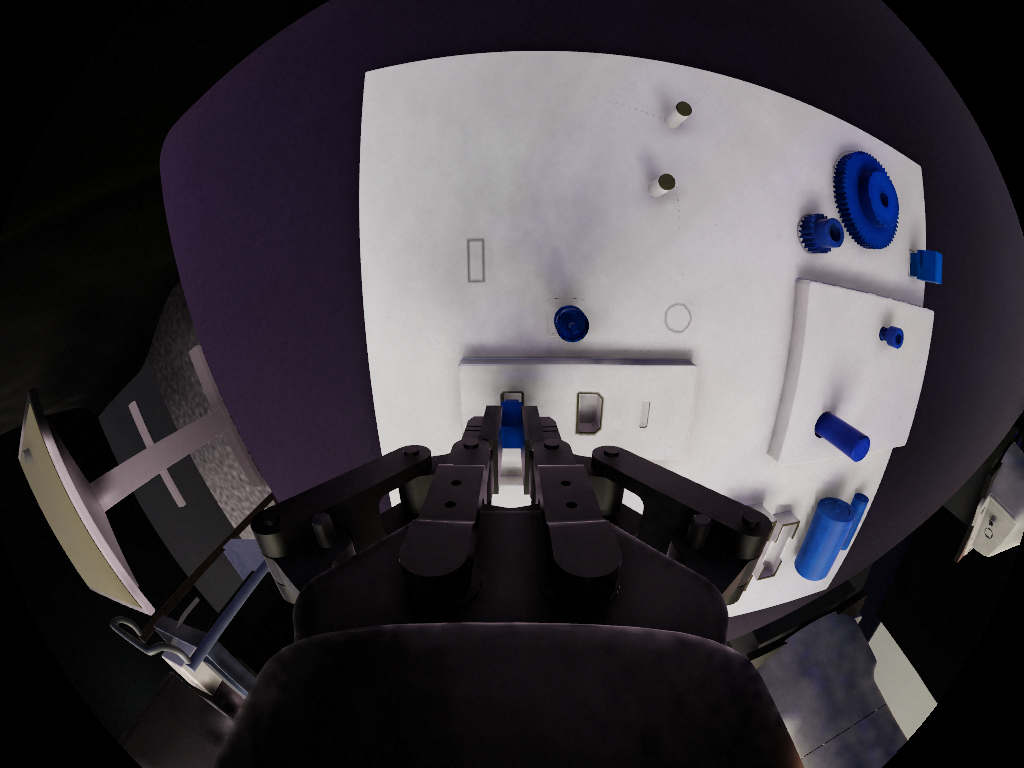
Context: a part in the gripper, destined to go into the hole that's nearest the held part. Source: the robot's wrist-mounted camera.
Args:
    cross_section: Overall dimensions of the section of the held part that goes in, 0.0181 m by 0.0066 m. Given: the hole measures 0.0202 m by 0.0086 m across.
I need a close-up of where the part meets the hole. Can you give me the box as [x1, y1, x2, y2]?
[470, 340, 570, 440]
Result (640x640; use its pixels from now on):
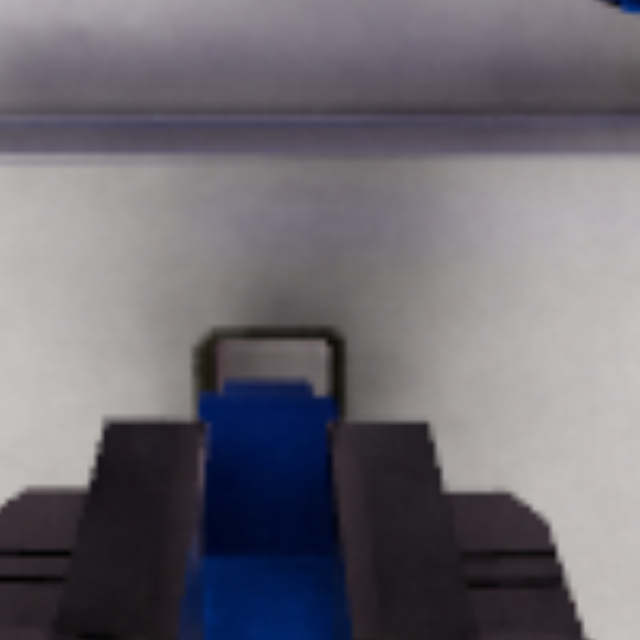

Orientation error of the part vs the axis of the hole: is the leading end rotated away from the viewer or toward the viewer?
Away

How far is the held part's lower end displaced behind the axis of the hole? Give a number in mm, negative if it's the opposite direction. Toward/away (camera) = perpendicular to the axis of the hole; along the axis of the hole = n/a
0.5
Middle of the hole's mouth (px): (273, 469)
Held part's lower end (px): (271, 496)
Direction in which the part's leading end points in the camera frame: [-0.01, -0.22, 0.97]
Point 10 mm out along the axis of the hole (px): (266, 522)
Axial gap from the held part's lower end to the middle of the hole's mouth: 3.9 mm
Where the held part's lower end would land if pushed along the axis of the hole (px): (274, 475)
